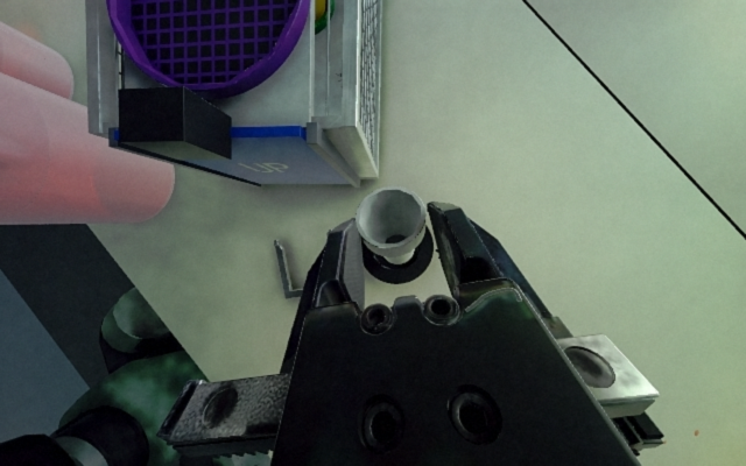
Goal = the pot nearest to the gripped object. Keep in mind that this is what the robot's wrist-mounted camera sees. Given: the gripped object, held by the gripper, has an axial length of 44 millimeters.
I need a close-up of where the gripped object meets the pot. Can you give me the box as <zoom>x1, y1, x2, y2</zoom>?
<zoom>310, 190, 450, 330</zoom>
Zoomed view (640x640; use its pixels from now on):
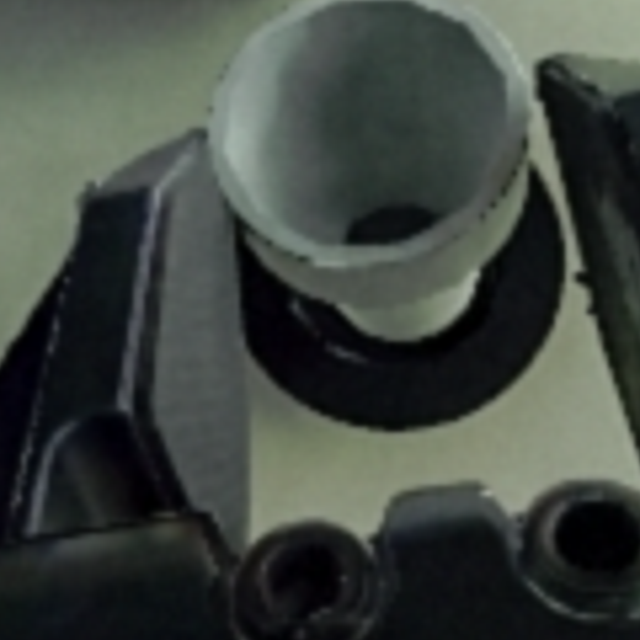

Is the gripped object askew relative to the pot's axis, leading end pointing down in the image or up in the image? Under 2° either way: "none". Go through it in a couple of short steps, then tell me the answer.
Leading end at [402, 270]
30 mm back along its center line: [378, 176]
If it were straight, that would be at [402, 298]
The difference has a component of 120.2 px up in the image
At about 8.94 px/mm, that's 120.2 / 8.94 = 13.4 mm
Its tail end leans asin(13.4 / 30) = 27° that way, so its leading end points down in the image
Answer: Down

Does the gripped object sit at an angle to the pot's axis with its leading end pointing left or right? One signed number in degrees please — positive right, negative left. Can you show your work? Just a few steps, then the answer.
Leading end at [402, 270]
30 mm back along its center line: [378, 176]
If it were straight, that would be at [402, 298]
The difference has a component of 24.6 px left
At about 9.0 px/mm, that's 24.6 / 9.0 = 2.7 mm
Its tail end leans asin(2.7 / 30) = 5° that way, so its leading end points right
Answer: 5
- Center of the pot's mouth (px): [391, 261]
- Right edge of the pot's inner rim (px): [497, 262]
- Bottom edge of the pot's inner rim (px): [390, 366]
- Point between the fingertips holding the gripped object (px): [368, 132]
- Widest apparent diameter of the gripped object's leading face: 148 px
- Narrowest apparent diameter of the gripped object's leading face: 137 px
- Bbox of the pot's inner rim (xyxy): [287, 158, 496, 365]
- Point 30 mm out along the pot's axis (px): [389, 285]
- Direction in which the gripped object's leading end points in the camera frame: [0.18, 0.42, 0.89]

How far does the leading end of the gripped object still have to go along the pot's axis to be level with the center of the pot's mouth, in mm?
Can't tell exactly from nearly end-on: roughly 0 to 10 mm. A side view would help.
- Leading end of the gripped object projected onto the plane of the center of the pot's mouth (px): [401, 265]
